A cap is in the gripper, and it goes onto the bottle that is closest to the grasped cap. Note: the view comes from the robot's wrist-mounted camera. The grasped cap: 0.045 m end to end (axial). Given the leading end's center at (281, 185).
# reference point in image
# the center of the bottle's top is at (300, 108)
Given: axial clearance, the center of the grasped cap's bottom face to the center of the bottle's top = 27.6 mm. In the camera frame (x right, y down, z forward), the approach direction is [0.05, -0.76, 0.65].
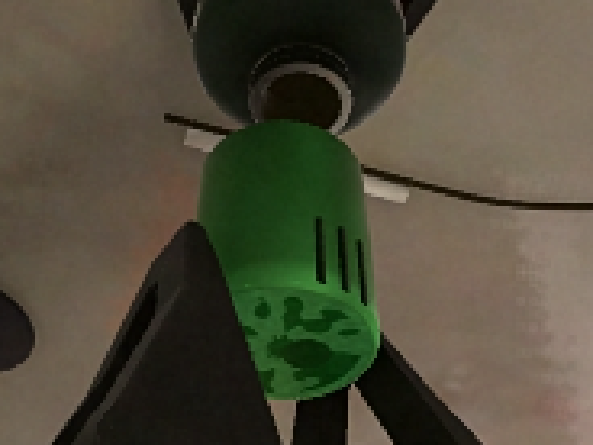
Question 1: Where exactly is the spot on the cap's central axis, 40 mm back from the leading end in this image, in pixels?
(280, 326)
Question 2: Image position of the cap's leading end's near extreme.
(280, 119)
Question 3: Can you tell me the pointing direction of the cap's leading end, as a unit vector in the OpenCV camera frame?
[0.05, -0.76, 0.65]
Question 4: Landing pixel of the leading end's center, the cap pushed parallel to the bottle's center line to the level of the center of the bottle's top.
(282, 113)
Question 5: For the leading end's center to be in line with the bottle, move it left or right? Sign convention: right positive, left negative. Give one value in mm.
5
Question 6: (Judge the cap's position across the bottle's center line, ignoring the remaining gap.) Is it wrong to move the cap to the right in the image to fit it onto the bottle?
No
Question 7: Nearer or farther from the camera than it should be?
farther
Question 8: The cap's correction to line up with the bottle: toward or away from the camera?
Toward
